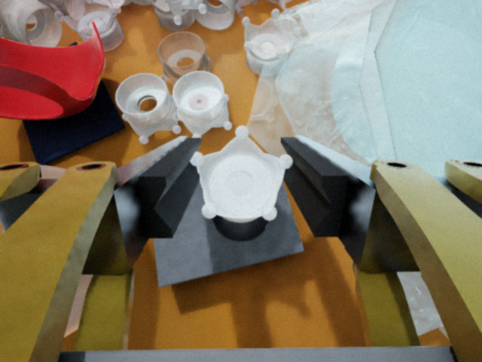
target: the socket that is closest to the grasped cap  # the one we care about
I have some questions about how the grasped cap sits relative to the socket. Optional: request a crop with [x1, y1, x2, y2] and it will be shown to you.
[150, 120, 300, 270]
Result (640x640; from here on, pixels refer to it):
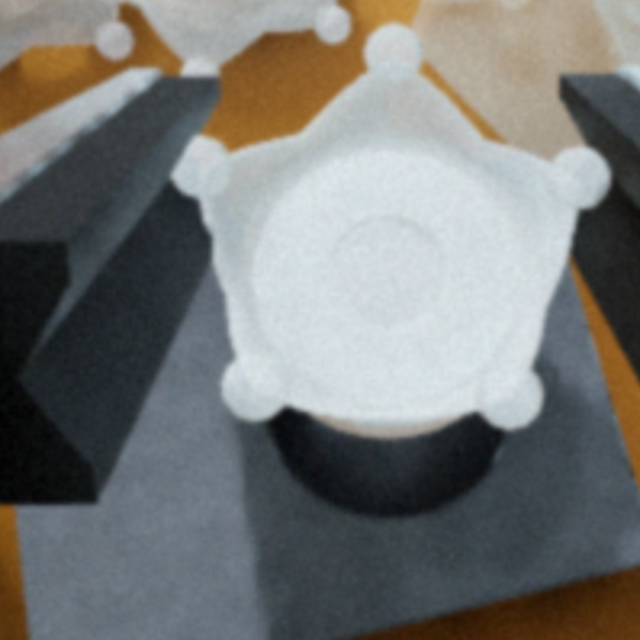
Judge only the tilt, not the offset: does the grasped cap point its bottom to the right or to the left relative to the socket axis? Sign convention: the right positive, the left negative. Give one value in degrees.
-0.1
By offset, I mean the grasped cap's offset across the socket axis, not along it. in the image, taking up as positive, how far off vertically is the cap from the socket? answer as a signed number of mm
+9.1 mm
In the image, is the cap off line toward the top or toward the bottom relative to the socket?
Toward the top
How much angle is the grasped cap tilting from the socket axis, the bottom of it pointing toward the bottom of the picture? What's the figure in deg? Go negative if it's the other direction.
1.8
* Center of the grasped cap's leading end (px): (387, 304)
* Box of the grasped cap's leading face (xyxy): [254, 184, 521, 437]
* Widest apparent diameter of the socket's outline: 256 px
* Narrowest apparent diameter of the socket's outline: 252 px
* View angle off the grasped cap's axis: 18.0°
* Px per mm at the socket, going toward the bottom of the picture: 6.4
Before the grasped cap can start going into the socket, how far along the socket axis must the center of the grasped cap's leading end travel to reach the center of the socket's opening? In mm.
Hard to tell when looking along the axis: roughly 10 to 26 mm. A side view would help.
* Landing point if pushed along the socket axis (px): (387, 328)
